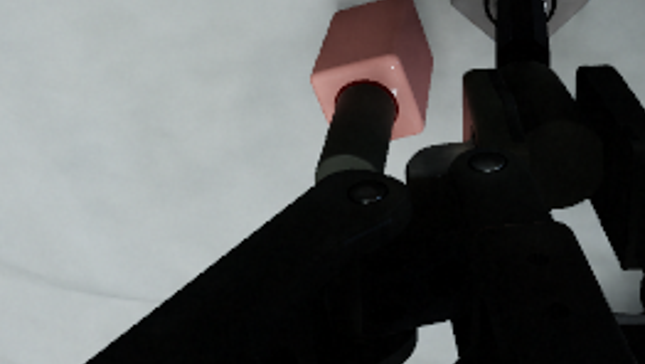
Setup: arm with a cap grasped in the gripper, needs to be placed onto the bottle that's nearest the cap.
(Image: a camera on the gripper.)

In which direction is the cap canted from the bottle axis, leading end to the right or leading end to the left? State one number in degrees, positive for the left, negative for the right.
9

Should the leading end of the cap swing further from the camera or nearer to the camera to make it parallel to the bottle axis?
Nearer

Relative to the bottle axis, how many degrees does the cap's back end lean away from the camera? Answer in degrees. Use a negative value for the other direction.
-11

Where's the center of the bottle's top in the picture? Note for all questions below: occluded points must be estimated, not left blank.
(522, 63)

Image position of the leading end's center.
(523, 98)

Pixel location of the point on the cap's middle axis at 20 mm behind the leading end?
(542, 134)

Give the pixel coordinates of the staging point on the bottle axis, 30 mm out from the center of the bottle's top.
(526, 137)

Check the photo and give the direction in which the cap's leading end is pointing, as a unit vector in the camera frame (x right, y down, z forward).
[0.04, -0.30, 0.95]

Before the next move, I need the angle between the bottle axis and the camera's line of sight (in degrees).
29

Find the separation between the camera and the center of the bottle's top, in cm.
20.1 cm

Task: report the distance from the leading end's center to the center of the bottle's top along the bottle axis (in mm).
15.6

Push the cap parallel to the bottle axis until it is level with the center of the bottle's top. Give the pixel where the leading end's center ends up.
(522, 62)
